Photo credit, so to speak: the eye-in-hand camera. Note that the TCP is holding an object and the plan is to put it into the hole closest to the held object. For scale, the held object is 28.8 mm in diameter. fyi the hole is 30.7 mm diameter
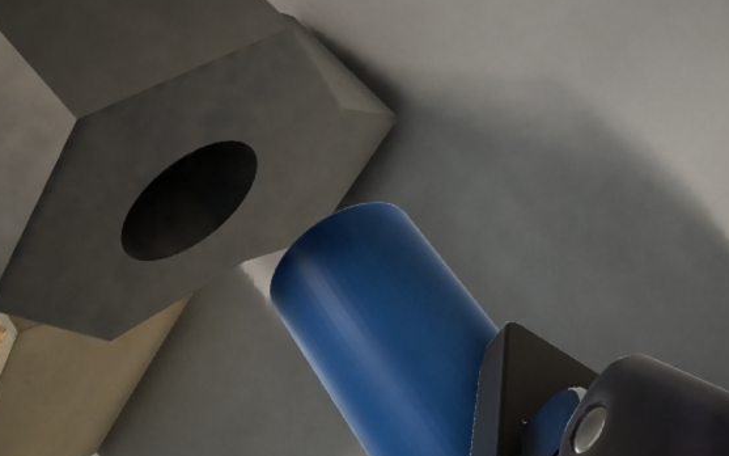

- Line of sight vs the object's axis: 58.3°
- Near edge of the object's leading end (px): (312, 221)
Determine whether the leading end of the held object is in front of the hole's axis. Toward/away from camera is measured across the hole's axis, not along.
Yes
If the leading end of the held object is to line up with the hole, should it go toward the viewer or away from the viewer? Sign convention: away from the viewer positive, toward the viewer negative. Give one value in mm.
3.2
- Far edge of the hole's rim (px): (219, 227)
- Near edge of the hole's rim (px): (160, 173)
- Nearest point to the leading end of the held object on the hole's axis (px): (290, 311)
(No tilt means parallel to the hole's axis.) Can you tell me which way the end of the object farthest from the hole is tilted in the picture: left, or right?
Left
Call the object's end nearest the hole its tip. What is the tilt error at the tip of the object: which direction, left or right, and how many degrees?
Right, 7.0°
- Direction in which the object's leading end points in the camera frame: [-0.54, -0.69, 0.48]
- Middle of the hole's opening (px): (192, 202)
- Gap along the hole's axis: 29.5 mm
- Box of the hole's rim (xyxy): [121, 140, 257, 261]
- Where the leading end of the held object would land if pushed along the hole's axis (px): (238, 151)
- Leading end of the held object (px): (339, 259)
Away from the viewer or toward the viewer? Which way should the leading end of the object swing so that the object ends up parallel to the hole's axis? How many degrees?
12.3° toward
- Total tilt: 14.1°
